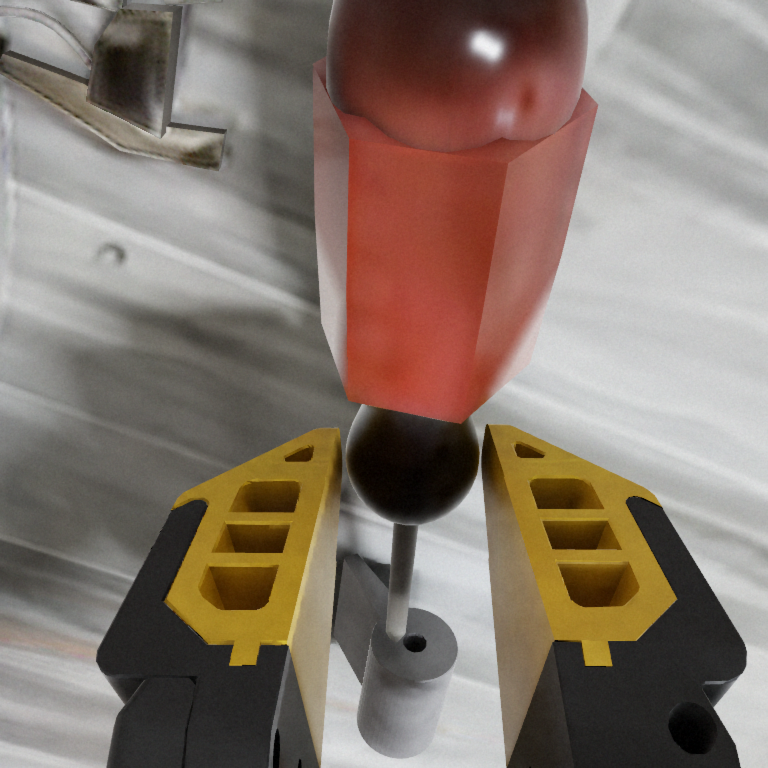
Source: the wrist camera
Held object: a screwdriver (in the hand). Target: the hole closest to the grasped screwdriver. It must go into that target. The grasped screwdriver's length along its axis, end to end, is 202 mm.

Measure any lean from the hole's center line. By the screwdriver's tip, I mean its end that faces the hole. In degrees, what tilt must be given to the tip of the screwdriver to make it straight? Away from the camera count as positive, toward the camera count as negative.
-16°

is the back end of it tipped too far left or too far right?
left

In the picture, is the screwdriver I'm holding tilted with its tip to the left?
No

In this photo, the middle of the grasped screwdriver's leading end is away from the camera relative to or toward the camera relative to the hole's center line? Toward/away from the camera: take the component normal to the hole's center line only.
Toward

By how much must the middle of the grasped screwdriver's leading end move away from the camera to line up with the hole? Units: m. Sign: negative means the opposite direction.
+0.0024
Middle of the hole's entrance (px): [414, 642]
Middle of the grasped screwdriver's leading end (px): [394, 637]
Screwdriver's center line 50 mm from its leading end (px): [403, 560]
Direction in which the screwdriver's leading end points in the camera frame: [-0.04, 0.66, 0.75]
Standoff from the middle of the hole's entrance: 0.0029 m
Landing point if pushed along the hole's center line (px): [393, 643]
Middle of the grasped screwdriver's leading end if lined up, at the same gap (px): [416, 636]
